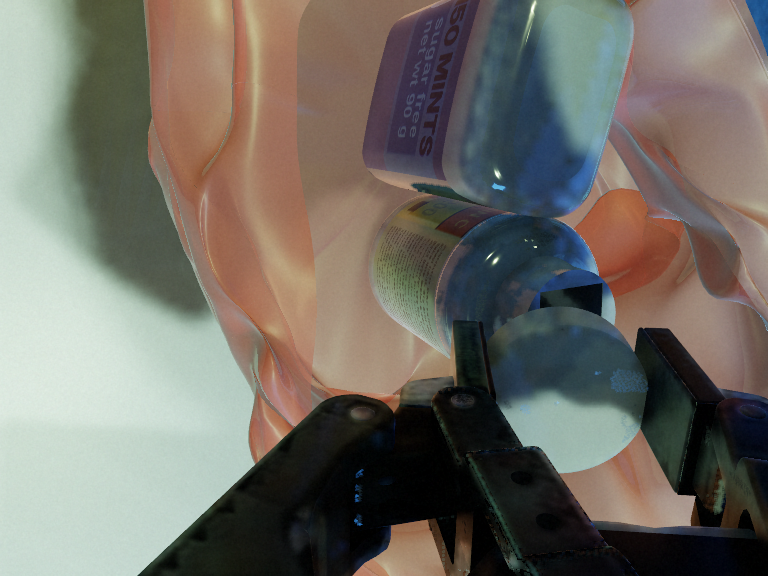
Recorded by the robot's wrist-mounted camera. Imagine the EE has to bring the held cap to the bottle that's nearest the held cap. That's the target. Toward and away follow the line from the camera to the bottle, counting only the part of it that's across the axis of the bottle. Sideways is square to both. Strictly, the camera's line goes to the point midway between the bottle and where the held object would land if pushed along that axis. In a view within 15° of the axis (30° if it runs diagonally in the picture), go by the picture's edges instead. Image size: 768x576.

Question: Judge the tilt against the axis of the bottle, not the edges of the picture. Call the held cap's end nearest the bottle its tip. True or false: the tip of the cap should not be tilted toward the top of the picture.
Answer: True

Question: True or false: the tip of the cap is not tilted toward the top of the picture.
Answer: False

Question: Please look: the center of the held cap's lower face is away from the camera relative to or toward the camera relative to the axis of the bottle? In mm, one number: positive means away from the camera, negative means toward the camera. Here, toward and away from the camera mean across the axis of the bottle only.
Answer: -14

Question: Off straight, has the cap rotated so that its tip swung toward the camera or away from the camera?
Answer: Away from the camera

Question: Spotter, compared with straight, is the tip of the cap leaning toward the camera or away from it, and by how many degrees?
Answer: Away from the camera, 19°

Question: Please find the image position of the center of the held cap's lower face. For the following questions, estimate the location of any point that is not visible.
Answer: [554, 380]

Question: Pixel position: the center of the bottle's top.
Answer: [571, 323]

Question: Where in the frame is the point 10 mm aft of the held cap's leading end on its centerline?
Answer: [561, 401]

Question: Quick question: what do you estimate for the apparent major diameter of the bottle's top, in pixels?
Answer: 111

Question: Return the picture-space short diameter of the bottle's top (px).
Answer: 86

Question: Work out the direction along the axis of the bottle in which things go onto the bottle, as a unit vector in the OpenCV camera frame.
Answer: [-0.37, -0.23, 0.90]

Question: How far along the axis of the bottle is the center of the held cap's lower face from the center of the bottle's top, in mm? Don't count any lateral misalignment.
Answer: 21 mm

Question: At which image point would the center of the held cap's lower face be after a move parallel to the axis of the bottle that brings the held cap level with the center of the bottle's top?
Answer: [508, 353]

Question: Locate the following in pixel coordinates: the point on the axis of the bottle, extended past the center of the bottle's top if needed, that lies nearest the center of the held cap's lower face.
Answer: [621, 345]
